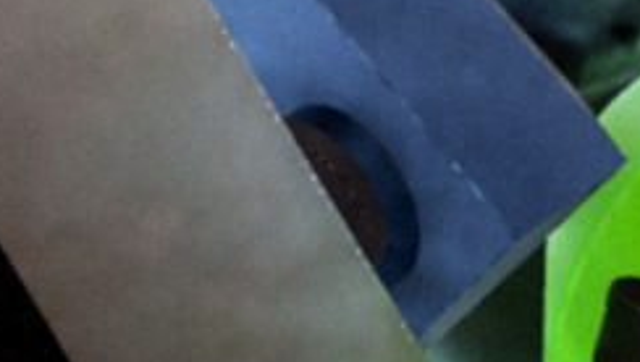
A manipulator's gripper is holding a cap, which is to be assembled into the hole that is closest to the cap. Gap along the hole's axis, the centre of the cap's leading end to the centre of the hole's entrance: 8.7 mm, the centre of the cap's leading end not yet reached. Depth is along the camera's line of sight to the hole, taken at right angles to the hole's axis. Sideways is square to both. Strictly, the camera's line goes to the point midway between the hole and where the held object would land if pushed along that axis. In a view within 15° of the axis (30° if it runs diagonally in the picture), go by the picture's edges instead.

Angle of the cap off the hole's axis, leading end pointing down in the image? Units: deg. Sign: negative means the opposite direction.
-11
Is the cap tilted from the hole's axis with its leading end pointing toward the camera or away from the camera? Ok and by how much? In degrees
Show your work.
If it were straight, the cap would be seen about 58° from end-on
It's seen about 49° from end-on
Its rear end leans 58 - 49 = 9° toward the camera, so its leading end points away from the camera
So: away, 9°
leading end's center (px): (298, 201)
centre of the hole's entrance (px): (344, 197)
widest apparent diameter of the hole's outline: 202 px
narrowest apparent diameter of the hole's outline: 114 px
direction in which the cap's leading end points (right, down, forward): [0.50, -0.50, 0.71]
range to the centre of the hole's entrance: 19.5 cm
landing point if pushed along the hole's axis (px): (335, 180)
